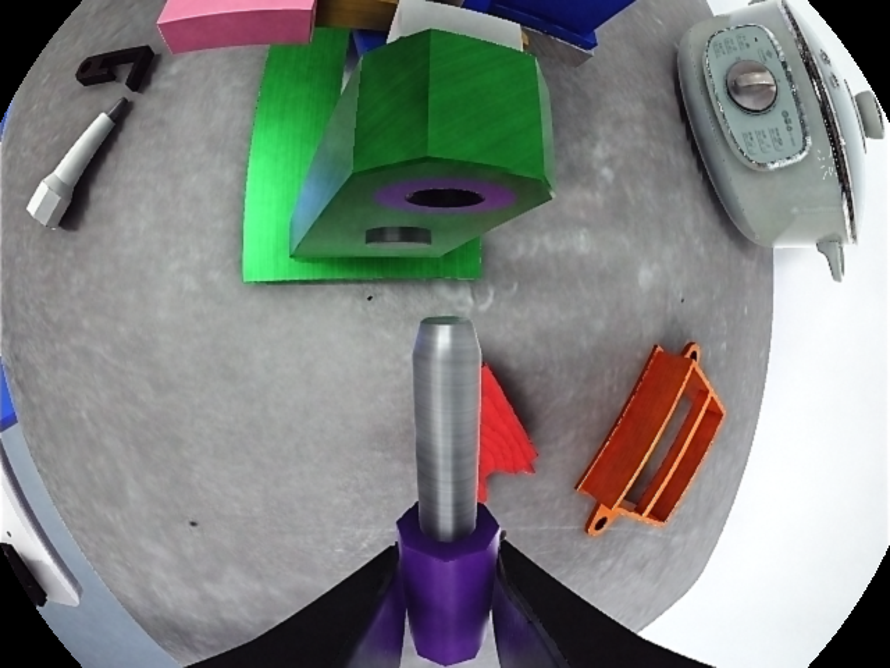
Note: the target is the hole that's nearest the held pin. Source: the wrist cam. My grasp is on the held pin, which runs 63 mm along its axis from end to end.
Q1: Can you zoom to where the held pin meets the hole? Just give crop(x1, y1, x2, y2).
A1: crop(280, 80, 770, 570)
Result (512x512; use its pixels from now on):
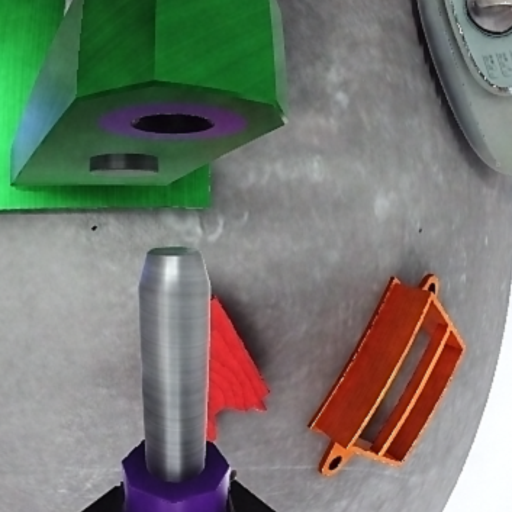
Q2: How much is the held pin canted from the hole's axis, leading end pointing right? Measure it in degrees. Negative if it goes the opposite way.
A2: 0
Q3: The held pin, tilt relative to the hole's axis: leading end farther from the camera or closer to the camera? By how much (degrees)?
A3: 0°
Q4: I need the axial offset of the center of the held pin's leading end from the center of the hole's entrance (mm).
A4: 15 mm
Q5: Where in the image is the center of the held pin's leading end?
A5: (174,249)
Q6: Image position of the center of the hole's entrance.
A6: (172,123)
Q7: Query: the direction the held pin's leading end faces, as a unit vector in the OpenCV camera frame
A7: [-0.01, -0.99, -0.16]
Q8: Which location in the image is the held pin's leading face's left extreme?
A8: (143,249)
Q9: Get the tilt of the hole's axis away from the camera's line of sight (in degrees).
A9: 77°
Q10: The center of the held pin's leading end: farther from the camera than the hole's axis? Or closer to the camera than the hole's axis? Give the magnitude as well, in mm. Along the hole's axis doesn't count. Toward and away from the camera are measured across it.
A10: Closer, 5 mm
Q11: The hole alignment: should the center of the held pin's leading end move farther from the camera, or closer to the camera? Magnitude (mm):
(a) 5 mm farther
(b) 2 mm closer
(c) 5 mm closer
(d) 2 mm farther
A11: a
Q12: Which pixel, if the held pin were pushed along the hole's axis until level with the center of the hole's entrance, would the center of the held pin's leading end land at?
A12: (173,114)
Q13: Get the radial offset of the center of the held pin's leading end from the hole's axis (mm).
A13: 5 mm
